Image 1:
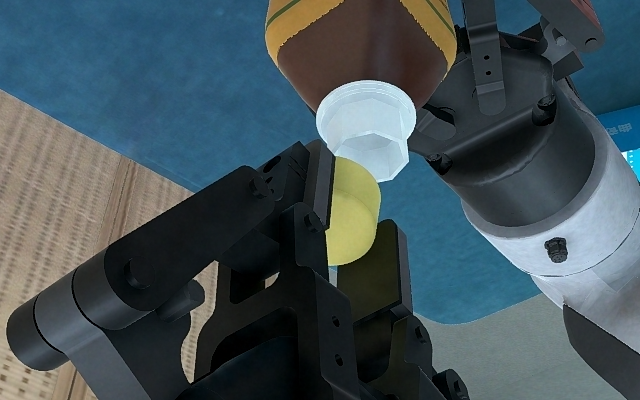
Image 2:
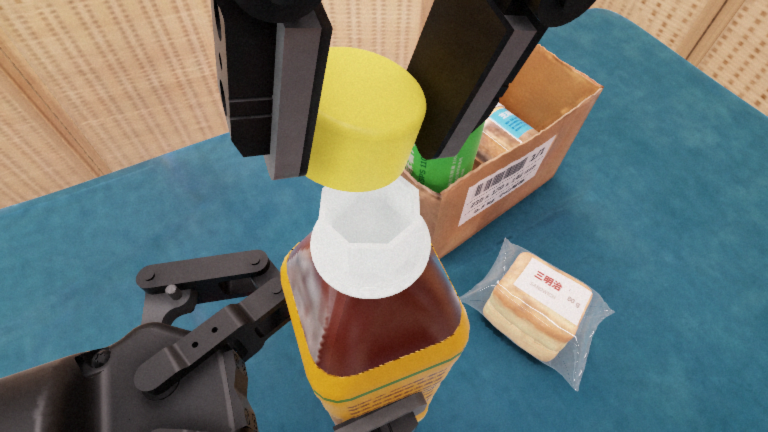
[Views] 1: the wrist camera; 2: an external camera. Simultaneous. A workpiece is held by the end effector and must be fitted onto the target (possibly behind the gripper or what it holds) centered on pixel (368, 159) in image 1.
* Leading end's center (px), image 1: (332, 195)
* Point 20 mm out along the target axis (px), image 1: (371, 209)
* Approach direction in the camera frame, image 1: [0.00, -0.77, 0.63]
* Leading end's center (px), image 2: (346, 144)
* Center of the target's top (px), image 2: (369, 205)
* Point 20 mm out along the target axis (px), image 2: (368, 147)
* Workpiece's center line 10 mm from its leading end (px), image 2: (354, 112)
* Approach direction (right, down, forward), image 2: [-0.01, 0.56, 0.83]
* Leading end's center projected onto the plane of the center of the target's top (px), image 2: (347, 161)
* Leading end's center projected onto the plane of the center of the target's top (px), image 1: (332, 179)

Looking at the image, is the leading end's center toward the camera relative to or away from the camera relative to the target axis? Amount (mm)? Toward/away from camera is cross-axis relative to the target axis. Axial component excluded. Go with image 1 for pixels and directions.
Away, 9 mm

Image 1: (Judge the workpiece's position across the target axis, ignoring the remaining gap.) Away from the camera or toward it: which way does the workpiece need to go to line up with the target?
toward

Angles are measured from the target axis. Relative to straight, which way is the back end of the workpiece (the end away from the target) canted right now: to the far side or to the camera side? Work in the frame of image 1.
Camera side

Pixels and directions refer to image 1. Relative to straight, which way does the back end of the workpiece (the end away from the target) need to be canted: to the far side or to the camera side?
Far side

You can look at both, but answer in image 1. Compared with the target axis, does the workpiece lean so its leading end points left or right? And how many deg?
Right, 8 deg

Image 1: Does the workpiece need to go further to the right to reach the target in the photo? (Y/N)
Y

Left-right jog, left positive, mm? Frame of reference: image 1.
-12 mm

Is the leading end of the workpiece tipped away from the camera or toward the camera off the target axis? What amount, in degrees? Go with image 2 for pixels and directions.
Toward, 3 deg
